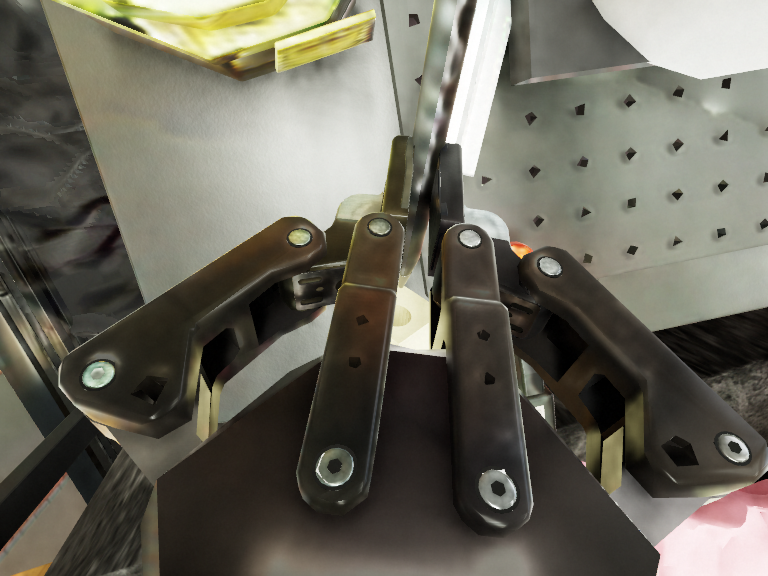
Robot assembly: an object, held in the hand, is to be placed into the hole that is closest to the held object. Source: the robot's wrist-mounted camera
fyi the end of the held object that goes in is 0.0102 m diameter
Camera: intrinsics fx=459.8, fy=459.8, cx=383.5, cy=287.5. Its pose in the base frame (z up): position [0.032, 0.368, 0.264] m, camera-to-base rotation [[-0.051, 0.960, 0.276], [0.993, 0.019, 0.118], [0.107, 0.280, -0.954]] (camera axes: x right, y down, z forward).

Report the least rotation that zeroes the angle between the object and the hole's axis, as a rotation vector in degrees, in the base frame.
[0, -12, 0]

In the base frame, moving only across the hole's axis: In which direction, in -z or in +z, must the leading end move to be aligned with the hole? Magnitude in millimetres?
+z, 1.9 mm

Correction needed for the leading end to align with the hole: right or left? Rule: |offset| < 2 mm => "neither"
neither

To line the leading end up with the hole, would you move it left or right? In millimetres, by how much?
left, 0.6 mm

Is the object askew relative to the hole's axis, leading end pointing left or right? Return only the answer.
left

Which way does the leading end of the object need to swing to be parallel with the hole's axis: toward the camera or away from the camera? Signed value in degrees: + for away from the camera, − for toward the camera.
-12

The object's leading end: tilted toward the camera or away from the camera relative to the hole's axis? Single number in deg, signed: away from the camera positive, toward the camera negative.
12

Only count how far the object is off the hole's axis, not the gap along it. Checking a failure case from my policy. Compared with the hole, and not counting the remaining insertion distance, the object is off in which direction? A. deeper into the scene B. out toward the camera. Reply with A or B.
A

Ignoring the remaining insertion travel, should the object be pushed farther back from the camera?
No.

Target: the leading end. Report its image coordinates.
(400, 286)

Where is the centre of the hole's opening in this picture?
(395, 315)

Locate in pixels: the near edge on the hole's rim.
(393, 326)

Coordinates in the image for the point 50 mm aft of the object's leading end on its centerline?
(419, 188)

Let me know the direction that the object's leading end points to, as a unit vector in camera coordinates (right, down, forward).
[-0.10, 0.64, 0.77]

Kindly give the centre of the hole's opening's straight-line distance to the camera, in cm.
19.6 cm

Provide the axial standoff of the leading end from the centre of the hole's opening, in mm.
14.2 mm

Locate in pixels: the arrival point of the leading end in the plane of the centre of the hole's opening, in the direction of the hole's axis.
(397, 312)

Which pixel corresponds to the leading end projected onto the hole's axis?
(398, 289)

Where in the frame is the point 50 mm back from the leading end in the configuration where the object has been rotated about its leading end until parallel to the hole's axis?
(417, 172)
